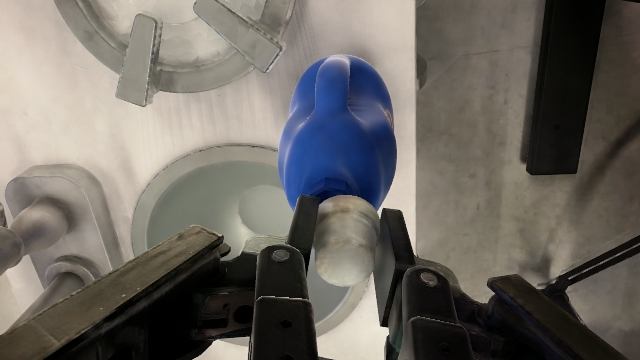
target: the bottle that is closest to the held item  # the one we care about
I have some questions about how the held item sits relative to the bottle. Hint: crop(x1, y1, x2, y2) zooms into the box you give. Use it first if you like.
crop(250, 160, 390, 300)
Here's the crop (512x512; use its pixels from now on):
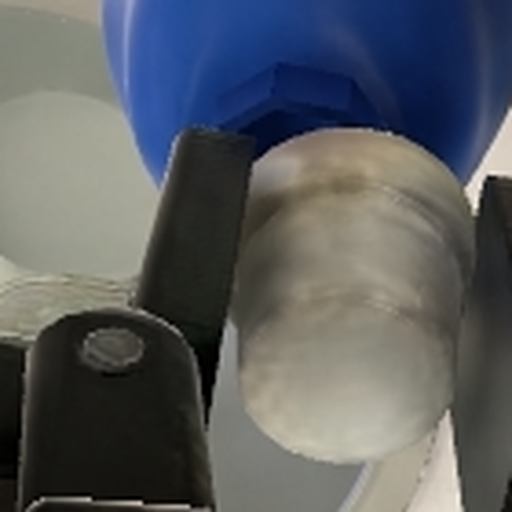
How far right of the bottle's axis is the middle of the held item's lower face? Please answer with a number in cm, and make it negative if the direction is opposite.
+0.62
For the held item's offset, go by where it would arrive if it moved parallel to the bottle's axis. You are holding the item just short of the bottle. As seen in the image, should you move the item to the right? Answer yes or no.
No
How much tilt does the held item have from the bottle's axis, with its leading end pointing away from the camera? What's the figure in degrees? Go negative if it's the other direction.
-1.7
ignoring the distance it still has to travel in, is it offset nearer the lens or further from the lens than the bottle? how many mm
further from the lens, 2.7 mm
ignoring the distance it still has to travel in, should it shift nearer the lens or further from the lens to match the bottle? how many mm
nearer the lens, 2.7 mm
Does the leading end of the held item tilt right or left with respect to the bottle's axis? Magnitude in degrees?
1.4° left
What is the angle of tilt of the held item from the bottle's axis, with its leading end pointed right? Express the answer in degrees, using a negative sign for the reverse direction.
-1.4
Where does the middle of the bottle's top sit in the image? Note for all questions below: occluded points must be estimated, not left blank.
(292, 185)
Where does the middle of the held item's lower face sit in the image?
(349, 233)
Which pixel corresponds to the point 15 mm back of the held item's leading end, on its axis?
(346, 323)
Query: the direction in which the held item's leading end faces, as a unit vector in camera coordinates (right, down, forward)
[0.07, -0.47, 0.88]
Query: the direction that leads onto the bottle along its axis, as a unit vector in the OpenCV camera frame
[0.09, -0.44, 0.89]
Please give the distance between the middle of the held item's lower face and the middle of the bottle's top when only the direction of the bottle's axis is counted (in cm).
0.35
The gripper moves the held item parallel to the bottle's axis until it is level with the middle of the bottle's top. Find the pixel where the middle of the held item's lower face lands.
(351, 215)
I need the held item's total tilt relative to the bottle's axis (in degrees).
2.2
